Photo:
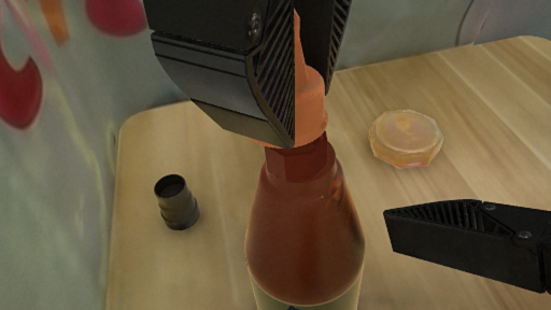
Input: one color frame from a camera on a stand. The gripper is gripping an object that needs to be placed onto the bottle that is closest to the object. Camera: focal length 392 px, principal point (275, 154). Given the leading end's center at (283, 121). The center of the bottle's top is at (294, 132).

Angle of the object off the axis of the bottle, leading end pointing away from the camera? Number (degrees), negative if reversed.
-6

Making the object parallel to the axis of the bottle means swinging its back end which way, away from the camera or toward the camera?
toward

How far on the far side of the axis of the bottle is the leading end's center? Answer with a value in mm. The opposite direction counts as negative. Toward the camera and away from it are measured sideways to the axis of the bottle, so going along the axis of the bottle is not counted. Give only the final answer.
1.6
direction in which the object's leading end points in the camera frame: [0.03, 0.75, 0.66]
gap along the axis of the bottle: 4.9 mm
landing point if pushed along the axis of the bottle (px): (284, 130)
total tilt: 6°
